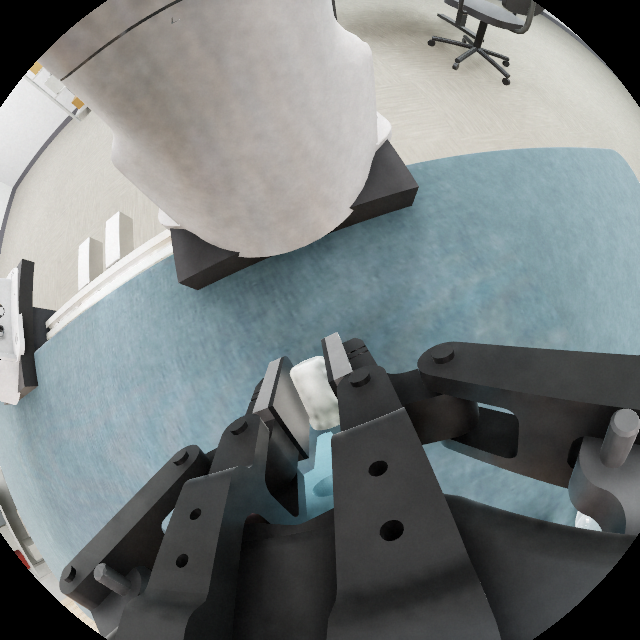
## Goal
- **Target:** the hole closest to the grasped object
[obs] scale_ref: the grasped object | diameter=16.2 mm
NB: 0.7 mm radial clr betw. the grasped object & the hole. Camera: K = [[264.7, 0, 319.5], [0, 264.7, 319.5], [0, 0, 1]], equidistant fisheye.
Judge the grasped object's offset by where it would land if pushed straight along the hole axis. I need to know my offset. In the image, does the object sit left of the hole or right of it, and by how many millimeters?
Right of it, 10 mm
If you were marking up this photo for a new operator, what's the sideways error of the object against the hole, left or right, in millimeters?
Right, 10 mm
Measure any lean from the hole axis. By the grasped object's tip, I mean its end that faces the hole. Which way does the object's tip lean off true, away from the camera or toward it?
Away
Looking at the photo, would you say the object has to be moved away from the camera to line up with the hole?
No
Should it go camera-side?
Yes.
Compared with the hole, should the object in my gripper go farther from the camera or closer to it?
It should go closer to the camera.
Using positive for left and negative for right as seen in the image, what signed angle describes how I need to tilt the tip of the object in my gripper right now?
2°
